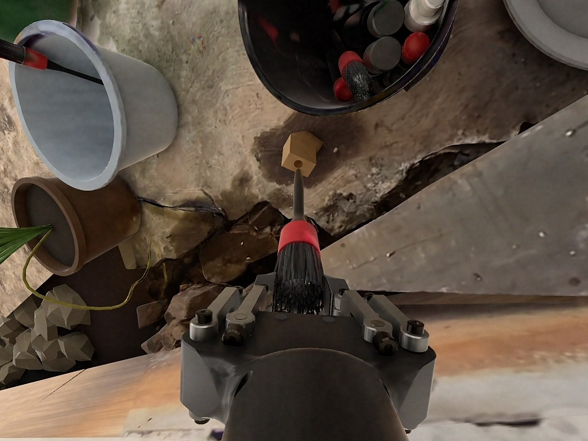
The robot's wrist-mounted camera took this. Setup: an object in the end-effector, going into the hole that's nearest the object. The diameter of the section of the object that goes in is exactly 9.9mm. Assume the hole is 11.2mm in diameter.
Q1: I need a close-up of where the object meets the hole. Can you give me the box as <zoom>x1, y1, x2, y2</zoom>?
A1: <zoom>250, 130, 350, 230</zoom>
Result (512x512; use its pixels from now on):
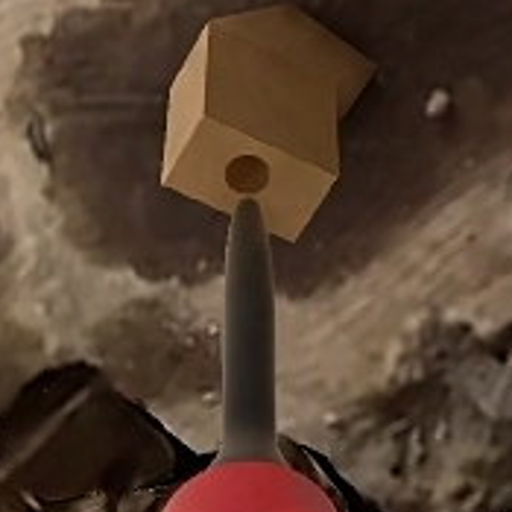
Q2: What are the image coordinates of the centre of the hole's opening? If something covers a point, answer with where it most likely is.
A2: (247, 174)
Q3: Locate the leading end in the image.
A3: (248, 205)
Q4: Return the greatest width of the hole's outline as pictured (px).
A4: 47 px
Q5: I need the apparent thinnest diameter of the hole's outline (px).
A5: 39 px
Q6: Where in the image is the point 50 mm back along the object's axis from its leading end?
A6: (249, 295)
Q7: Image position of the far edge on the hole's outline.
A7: (247, 194)
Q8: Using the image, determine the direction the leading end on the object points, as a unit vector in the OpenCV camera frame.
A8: [0.01, -0.52, 0.86]
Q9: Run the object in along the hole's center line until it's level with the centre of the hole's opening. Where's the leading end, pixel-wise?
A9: (248, 184)
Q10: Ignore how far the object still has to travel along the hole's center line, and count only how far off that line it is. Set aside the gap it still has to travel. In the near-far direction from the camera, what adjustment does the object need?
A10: Move it nearer the camera.
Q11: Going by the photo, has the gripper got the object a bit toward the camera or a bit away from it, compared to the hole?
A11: A bit away from the camera, 2.7 mm.
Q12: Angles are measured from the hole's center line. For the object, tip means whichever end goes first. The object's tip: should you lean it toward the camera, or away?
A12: toward
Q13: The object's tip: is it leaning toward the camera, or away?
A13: away
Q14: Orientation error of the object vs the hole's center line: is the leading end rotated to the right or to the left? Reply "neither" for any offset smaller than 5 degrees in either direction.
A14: neither
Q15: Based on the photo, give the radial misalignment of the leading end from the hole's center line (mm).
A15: 2.7 mm
